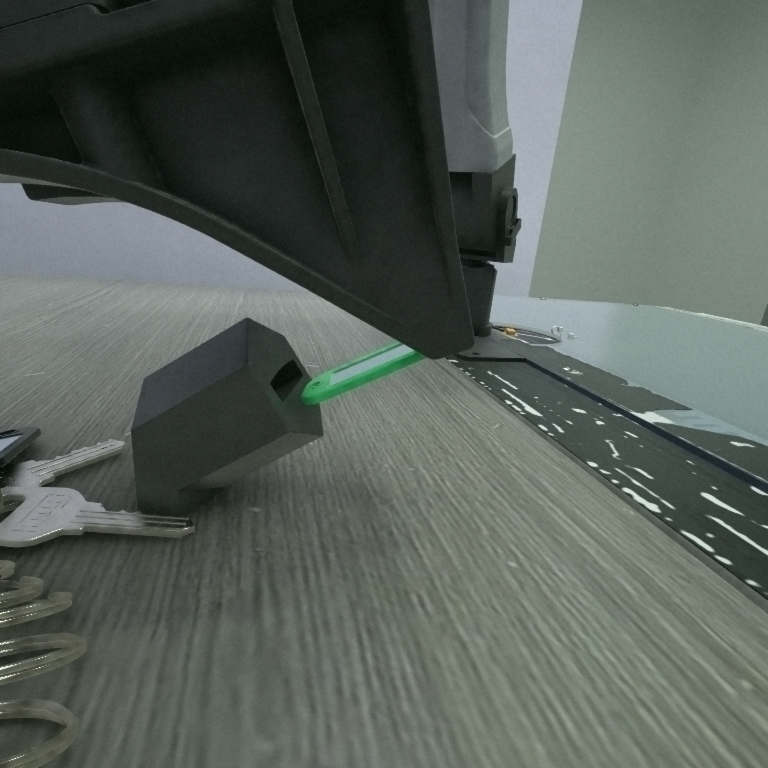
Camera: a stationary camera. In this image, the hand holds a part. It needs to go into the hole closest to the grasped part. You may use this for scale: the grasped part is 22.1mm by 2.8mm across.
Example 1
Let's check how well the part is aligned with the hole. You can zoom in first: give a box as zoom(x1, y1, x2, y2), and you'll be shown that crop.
zoom(240, 280, 480, 520)
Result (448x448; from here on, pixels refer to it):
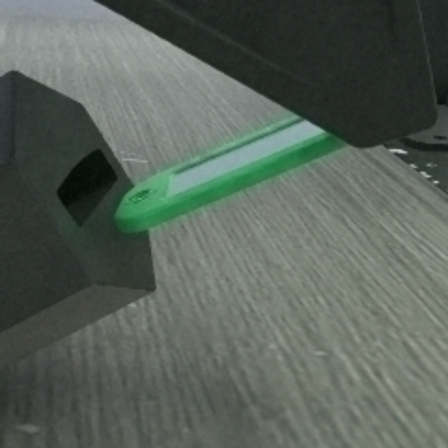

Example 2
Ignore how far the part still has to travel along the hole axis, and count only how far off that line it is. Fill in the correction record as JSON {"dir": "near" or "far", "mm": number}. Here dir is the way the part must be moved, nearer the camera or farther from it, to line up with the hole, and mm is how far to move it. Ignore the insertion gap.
{"dir": "far", "mm": 3.0}

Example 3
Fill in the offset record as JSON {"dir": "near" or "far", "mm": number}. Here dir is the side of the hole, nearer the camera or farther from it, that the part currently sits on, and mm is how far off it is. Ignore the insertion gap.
{"dir": "near", "mm": 3.0}

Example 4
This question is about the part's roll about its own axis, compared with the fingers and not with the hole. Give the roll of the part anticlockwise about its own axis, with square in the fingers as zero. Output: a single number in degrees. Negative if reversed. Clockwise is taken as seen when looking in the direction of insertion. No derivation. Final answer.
-2

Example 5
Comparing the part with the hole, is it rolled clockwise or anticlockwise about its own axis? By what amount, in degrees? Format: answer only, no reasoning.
Anticlockwise, 2 degrees

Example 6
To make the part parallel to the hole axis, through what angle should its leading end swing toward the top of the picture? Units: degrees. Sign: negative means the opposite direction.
-5

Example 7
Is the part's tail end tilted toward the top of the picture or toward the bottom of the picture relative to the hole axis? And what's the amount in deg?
Down, 5 degrees

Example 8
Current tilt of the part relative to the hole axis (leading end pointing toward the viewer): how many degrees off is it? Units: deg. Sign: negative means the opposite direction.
5

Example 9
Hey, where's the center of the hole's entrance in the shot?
(89, 182)

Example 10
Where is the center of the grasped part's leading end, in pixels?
(120, 212)

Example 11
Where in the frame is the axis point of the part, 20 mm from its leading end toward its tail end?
(236, 163)

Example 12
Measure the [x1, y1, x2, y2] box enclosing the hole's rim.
[58, 147, 116, 227]

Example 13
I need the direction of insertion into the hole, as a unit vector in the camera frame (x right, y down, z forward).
[-0.87, 0.45, 0.19]

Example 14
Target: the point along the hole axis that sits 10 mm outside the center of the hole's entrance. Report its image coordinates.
(141, 154)

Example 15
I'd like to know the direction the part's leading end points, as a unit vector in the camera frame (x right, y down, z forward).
[-0.92, 0.38, 0.10]

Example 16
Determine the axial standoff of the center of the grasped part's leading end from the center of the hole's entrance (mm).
3.3 mm

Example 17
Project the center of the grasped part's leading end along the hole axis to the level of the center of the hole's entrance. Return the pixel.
(102, 221)

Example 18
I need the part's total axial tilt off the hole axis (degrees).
7 degrees
